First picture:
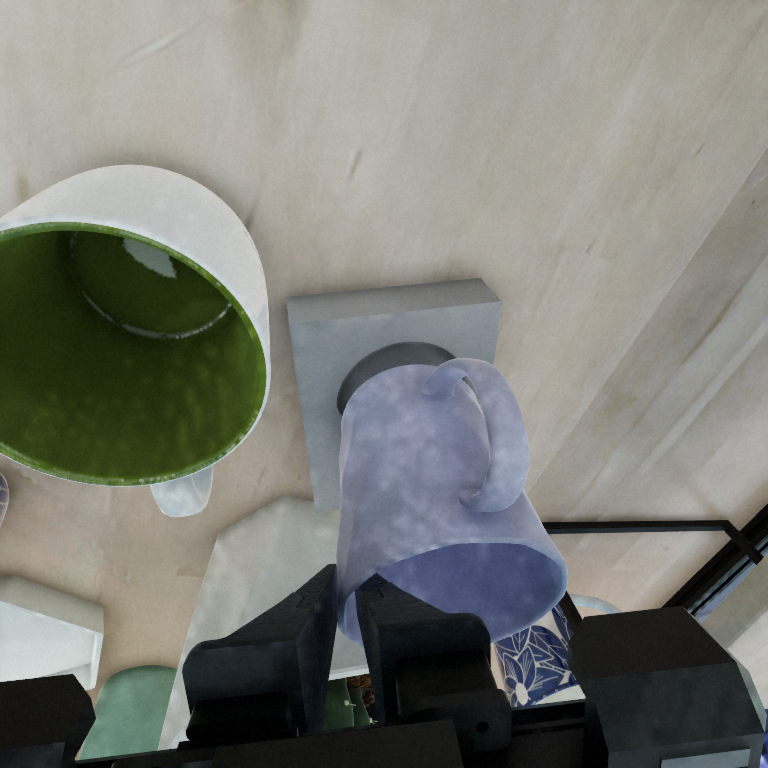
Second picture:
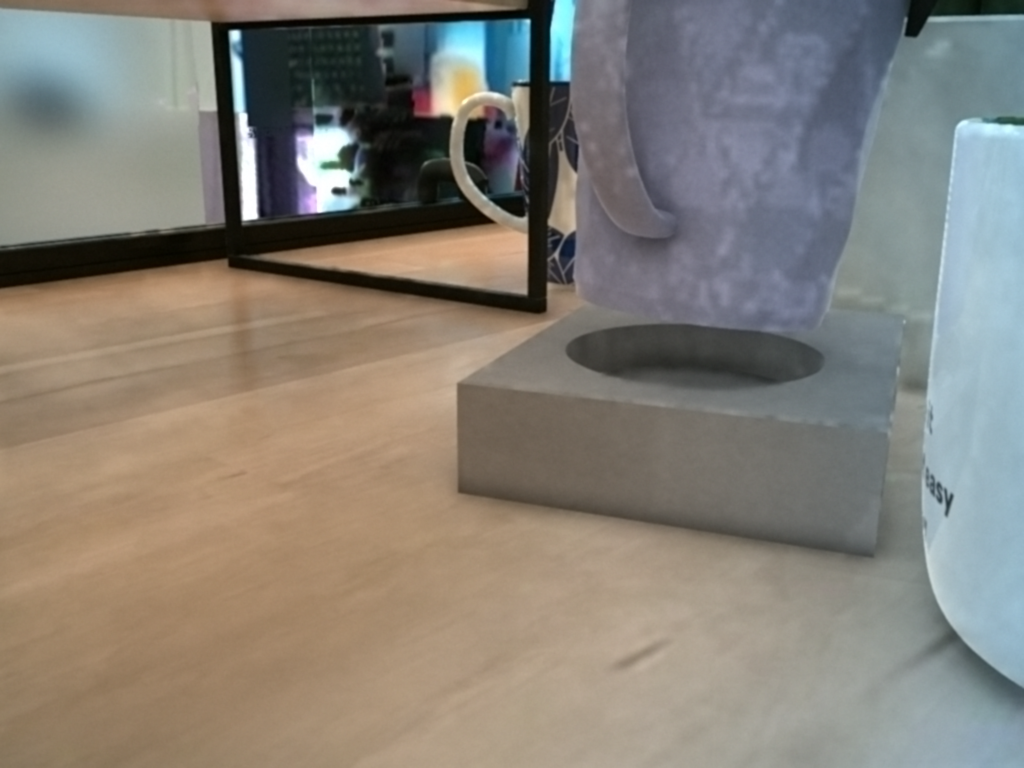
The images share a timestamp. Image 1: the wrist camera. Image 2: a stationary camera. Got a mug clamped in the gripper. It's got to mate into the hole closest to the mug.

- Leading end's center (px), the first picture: (409, 416)
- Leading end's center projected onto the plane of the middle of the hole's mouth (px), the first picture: (403, 401)

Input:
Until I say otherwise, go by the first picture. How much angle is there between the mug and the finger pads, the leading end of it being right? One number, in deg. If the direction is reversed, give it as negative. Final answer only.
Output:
-1.5
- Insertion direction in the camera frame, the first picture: [-0.20, -0.56, 0.81]

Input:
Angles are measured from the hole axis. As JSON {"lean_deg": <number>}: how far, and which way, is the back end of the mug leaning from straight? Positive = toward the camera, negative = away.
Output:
{"lean_deg": -3.7}
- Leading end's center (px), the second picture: (696, 307)
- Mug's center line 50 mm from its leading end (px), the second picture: (723, 124)
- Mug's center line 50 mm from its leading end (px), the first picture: (427, 494)
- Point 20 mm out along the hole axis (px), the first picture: (412, 423)
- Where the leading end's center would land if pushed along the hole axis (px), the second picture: (694, 351)
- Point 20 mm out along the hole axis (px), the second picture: (696, 282)
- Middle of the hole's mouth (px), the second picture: (692, 351)
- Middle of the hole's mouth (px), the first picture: (403, 400)

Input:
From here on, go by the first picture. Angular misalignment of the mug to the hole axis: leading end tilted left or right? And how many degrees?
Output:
Right, 5.5°

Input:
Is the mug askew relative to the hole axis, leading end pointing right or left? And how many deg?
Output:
Right, 5.5°

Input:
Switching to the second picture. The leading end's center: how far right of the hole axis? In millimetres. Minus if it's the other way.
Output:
0
